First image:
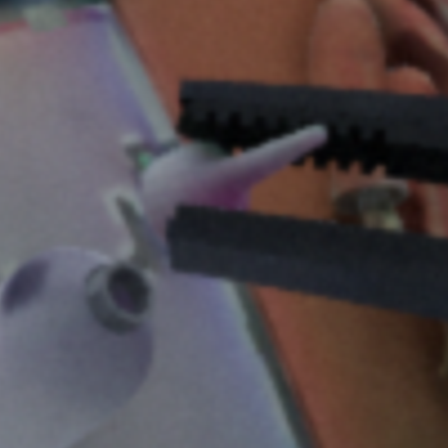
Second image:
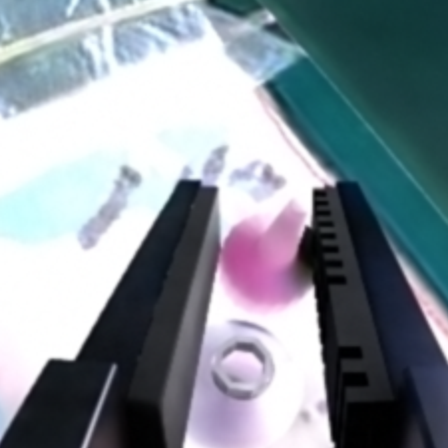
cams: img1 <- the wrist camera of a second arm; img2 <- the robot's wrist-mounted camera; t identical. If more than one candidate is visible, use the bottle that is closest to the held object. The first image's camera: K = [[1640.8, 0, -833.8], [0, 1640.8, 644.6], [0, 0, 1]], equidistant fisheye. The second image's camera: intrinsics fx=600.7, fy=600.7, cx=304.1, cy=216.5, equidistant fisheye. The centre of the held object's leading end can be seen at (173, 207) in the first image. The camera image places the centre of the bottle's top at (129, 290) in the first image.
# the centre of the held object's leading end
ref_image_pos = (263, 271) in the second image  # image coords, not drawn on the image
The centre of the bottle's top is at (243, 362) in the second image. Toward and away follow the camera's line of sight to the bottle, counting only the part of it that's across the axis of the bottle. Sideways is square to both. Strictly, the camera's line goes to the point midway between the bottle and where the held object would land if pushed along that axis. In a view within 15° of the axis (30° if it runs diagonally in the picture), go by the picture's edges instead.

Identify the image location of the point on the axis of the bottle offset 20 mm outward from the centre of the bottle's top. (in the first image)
(186, 249)
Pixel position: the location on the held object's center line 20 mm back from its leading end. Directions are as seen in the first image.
(256, 166)
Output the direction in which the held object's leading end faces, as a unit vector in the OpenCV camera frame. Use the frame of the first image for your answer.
[-0.20, 0.12, 0.97]
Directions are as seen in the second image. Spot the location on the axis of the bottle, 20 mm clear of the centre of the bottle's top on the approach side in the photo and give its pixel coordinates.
(250, 329)
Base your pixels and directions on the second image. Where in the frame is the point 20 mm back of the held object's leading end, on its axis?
(279, 237)
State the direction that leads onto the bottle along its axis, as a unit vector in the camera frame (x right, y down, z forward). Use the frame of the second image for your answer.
[-0.16, 0.52, 0.84]
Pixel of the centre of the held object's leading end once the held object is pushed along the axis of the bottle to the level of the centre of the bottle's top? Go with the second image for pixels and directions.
(250, 327)
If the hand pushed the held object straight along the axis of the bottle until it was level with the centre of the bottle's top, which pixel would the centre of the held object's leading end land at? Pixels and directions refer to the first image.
(93, 269)
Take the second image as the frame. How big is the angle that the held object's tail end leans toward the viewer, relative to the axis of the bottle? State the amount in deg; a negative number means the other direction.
+11.8
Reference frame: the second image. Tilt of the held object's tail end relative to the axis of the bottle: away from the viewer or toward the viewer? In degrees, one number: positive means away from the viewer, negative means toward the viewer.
-11.8
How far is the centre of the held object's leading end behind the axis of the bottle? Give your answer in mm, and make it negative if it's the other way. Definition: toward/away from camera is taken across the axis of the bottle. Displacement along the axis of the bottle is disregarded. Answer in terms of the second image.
+8
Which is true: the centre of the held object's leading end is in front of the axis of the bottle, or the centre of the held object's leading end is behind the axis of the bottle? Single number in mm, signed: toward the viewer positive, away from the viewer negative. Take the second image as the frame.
-8
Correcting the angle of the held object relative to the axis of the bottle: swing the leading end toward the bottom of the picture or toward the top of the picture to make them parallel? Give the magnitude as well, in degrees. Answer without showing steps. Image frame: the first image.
8.5 degrees down
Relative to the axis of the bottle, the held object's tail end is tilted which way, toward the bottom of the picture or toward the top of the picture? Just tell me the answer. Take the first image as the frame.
Down
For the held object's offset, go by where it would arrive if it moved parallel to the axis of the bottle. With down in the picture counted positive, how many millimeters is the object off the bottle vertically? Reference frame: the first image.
-7 mm
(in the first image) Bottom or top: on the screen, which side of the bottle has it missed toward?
top
